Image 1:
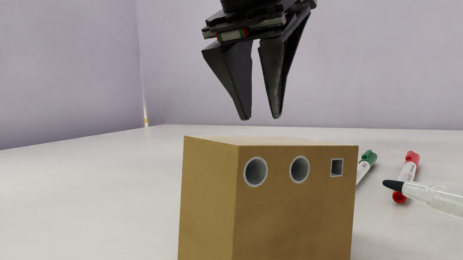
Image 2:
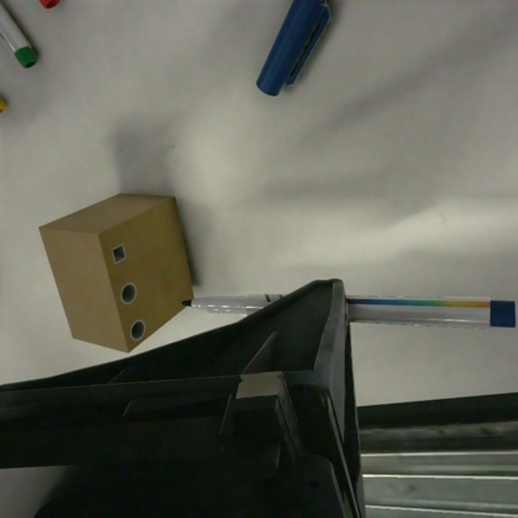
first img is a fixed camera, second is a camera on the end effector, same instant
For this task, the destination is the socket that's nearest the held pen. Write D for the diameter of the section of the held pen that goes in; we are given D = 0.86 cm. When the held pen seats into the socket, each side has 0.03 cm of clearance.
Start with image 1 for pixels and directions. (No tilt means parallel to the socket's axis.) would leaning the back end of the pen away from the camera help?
no
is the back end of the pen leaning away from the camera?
yes
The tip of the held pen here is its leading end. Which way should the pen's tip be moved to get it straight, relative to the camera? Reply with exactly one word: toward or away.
away
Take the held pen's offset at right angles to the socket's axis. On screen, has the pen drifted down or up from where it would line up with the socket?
Up
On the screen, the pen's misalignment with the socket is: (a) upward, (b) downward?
(a) upward
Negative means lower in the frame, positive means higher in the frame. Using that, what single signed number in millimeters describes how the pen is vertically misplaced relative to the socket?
+1.9 mm
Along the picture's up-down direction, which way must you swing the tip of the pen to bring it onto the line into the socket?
Downward
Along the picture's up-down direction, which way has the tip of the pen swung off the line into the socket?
Upward
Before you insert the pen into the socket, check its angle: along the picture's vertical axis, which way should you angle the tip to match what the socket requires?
Down
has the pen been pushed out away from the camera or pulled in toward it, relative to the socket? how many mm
pushed out away from the camera, 1.1 mm
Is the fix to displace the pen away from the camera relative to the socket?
No
